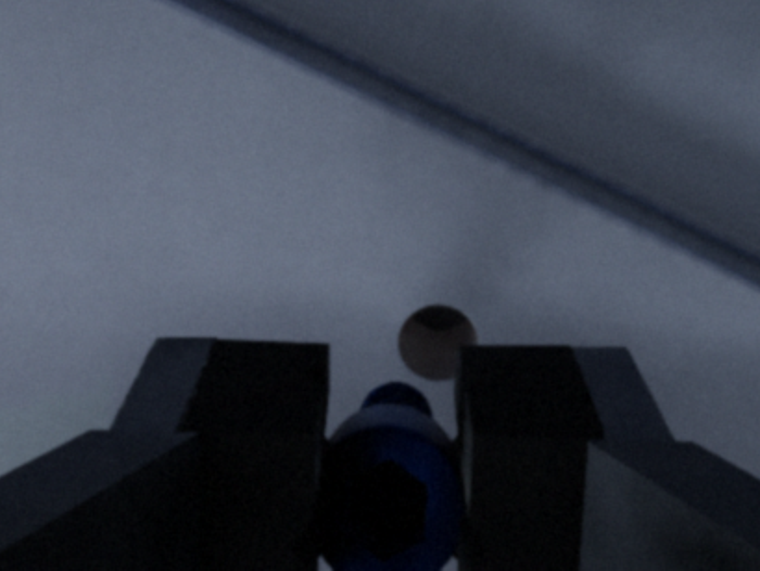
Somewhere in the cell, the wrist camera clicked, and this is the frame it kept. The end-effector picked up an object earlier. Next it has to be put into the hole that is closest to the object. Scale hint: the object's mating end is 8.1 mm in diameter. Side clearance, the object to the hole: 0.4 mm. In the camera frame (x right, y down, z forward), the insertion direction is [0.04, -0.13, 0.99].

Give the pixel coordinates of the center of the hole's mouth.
[438, 343]

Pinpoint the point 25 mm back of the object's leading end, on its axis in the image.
[388, 495]

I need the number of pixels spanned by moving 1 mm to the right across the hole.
8.6

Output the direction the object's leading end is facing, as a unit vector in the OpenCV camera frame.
[0.01, 0.13, 0.99]

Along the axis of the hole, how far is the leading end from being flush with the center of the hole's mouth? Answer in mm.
11 mm

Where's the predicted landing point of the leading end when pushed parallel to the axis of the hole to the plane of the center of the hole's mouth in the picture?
[401, 371]

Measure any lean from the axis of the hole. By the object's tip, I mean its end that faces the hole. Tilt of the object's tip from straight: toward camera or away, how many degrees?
Away, 15°

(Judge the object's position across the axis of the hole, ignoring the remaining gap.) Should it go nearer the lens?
Yes

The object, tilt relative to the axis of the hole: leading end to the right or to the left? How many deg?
Left, 1°
